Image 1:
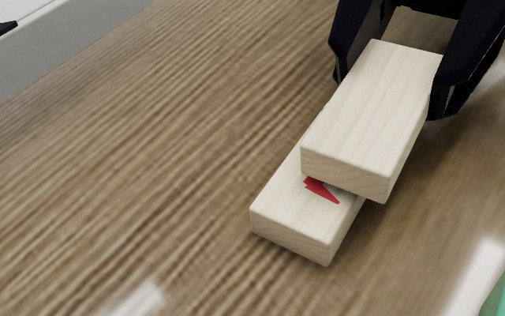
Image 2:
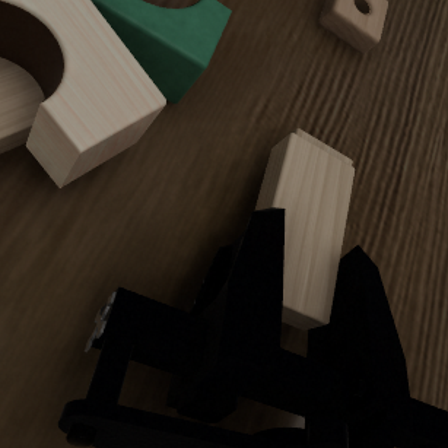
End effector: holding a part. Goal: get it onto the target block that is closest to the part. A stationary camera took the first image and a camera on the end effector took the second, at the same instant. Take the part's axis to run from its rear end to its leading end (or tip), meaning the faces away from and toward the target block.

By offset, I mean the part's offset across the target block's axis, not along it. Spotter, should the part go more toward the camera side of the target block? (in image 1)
Yes

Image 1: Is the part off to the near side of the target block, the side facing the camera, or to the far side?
far

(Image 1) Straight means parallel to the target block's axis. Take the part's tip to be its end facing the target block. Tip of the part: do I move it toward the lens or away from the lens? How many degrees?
Toward the lens, 2.5°

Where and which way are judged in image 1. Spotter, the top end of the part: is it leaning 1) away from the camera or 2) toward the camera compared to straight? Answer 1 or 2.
2

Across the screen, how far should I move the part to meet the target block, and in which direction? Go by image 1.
13.8 mm to the left

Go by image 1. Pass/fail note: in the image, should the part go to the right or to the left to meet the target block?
To the left

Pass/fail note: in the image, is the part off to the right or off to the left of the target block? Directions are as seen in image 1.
Off to the right
